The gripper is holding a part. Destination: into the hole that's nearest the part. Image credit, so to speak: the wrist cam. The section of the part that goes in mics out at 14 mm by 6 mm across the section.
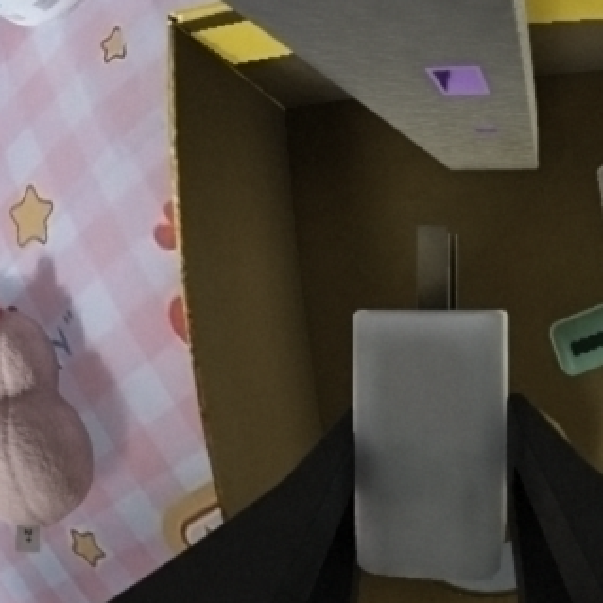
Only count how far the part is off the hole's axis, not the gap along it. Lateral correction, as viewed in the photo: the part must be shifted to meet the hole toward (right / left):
Right

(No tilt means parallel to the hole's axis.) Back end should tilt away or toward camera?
away

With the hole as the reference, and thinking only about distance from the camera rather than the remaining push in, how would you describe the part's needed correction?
Closer to the camera

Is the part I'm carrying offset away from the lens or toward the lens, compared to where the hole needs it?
It's offset away from the lens.

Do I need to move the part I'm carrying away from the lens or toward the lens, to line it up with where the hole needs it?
I need to move it toward the lens.
